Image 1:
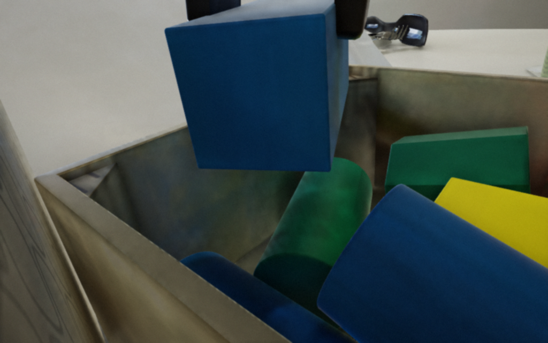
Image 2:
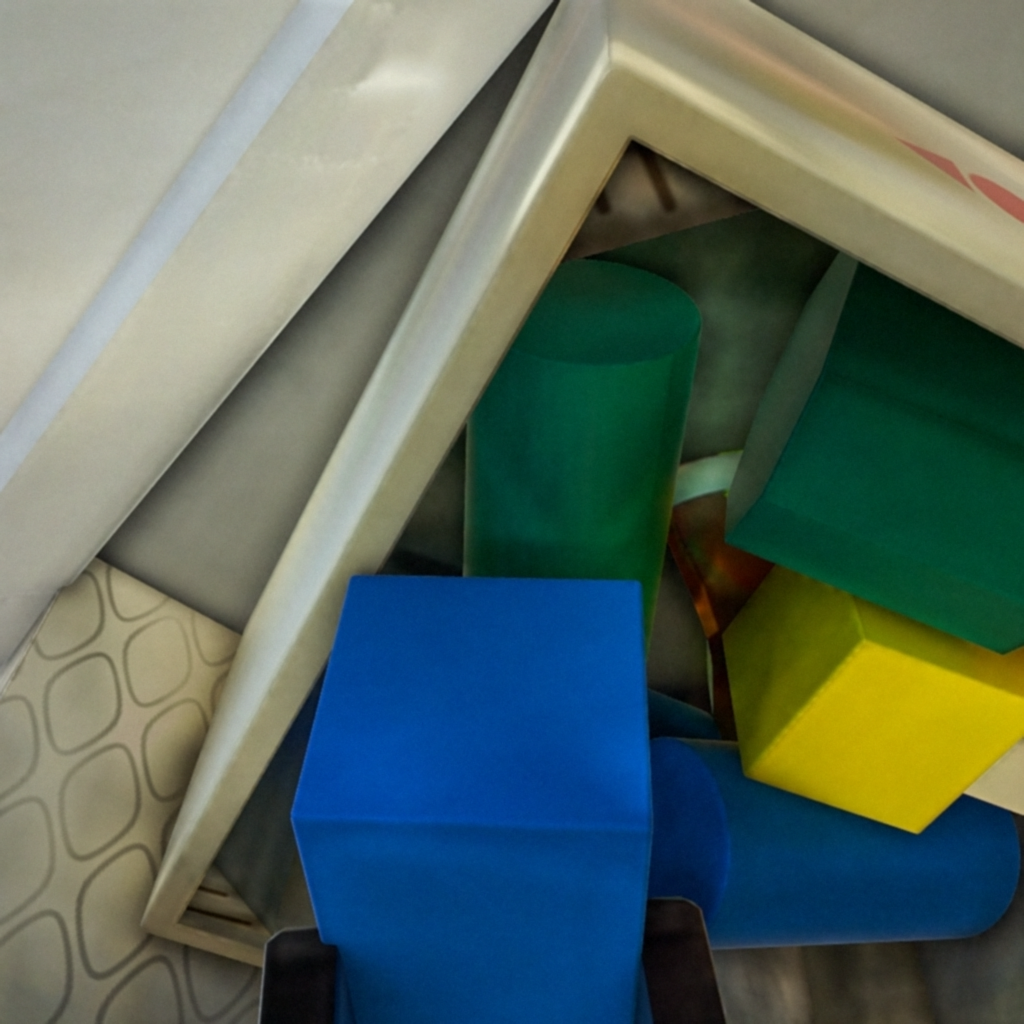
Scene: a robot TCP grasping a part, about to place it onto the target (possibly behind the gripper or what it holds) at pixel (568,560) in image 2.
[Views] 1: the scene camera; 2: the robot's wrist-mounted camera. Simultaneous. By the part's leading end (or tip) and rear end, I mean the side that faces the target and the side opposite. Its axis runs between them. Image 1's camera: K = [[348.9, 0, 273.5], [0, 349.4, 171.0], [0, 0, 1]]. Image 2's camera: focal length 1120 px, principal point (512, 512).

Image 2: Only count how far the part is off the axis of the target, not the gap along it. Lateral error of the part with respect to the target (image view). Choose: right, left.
Left

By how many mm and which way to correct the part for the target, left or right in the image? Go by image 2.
7.1 mm right

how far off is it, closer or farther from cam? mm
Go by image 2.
farther, 7.1 mm

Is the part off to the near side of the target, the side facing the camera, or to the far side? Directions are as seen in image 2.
far

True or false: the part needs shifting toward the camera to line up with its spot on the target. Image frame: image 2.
True

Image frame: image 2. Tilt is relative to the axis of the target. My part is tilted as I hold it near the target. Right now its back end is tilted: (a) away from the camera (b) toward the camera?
a

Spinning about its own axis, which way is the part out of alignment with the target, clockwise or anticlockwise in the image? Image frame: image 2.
It's out anticlockwise.

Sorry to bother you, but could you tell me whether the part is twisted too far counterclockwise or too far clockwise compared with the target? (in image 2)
Counterclockwise

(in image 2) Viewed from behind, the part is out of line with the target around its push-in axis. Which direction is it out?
Counterclockwise
